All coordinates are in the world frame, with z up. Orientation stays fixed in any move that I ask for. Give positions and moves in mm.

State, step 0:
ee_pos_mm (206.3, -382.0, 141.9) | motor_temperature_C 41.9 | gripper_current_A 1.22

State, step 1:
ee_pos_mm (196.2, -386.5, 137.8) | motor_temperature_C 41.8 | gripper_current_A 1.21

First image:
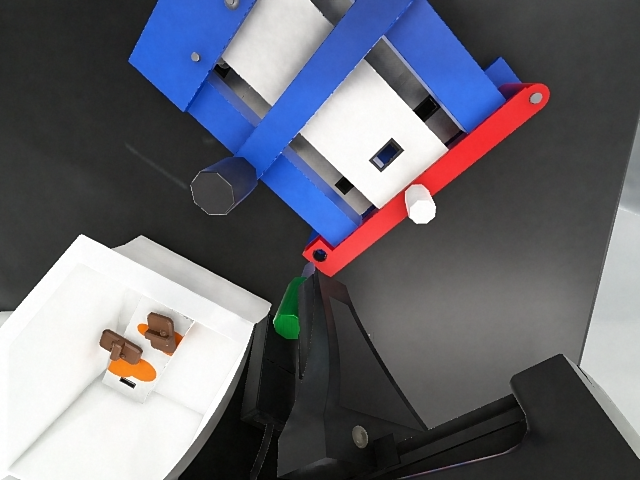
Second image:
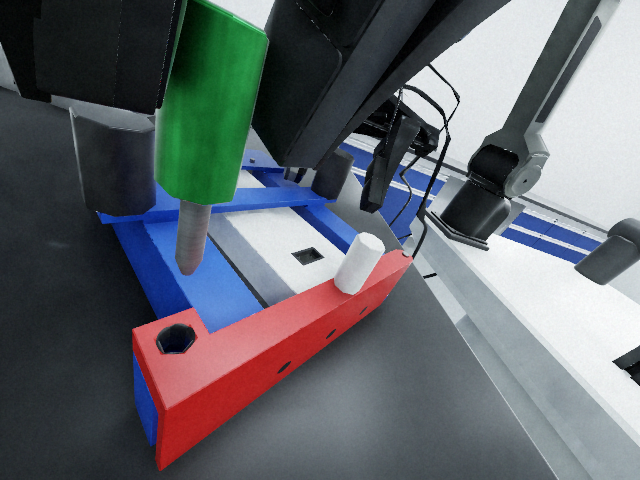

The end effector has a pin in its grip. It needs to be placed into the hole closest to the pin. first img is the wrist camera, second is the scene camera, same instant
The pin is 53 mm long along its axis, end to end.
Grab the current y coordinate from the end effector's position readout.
-386.5
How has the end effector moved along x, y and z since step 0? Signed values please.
(-10.1, -4.5, -4.1)
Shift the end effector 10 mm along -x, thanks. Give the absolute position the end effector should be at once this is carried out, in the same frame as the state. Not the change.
(186.2, -386.5, 137.8)
